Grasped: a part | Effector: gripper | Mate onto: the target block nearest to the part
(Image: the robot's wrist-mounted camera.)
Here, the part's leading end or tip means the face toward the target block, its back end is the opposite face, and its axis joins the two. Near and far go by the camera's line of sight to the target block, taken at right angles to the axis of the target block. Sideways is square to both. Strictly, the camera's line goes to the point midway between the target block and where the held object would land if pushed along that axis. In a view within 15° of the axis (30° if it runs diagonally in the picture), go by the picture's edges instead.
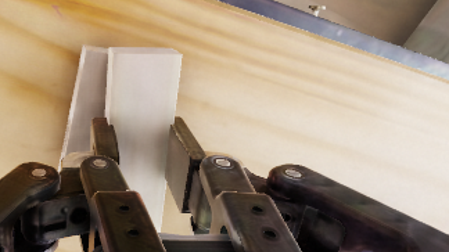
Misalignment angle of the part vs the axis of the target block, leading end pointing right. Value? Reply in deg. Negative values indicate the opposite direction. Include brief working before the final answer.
Leading end at (132, 138)
10 mm back along its center line: (136, 147)
If it were straight, that would be at (137, 147)
The difference has a component of 0.8 px left
At about 2.57 px/mm, that's 0.8 / 2.57 = 0.3 mm
Its back end leans asin(0.3 / 10) = 2° that way, so its leading end points right
Answer: 2
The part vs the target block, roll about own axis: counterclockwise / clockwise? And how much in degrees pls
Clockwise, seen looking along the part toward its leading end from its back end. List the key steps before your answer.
Across its leading end, its midline runs from (103, 137) to (162, 138)
Matched to the target block, that would run from (103, 133) to (161, 143)
So it's rolled about 9° counterclockwise
Answer: counterclockwise, 9°
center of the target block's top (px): (96, 143)
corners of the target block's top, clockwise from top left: (85, 48), (148, 59), (106, 224), (51, 216)
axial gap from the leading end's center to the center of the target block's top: 1.2 mm
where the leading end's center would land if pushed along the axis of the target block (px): (132, 137)
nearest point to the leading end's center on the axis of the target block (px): (97, 144)
